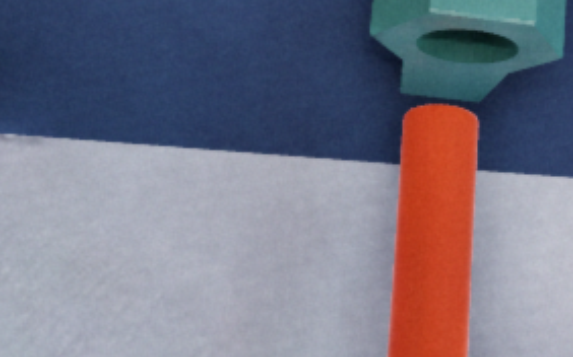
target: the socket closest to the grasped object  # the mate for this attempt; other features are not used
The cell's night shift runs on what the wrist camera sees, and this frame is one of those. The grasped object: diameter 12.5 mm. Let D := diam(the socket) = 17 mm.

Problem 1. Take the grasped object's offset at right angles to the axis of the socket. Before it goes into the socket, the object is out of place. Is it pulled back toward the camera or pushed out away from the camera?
Pushed out

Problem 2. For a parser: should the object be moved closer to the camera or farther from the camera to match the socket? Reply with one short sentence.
It should be moved closer to the camera.

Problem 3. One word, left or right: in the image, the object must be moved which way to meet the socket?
right

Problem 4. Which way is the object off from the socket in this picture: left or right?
left

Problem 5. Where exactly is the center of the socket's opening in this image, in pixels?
(467, 47)

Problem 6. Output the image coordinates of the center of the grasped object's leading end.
(441, 115)

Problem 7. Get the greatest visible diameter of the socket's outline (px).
104 px

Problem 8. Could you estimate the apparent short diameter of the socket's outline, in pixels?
34 px

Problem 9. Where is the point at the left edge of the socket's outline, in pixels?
(415, 43)

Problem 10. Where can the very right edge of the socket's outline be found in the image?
(519, 51)

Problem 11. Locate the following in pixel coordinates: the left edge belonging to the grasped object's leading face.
(403, 113)

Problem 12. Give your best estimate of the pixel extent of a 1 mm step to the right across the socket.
6.1

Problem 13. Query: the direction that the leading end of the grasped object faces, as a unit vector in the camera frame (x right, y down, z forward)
[0.06, -0.94, 0.34]

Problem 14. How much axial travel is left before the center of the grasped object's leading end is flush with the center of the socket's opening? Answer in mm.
11 mm

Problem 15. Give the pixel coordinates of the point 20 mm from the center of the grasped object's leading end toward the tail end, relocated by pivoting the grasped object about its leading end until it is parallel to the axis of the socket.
(431, 234)

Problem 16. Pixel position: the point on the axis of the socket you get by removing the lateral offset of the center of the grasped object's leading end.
(462, 109)

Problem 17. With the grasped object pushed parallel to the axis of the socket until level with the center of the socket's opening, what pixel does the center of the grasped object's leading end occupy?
(446, 55)
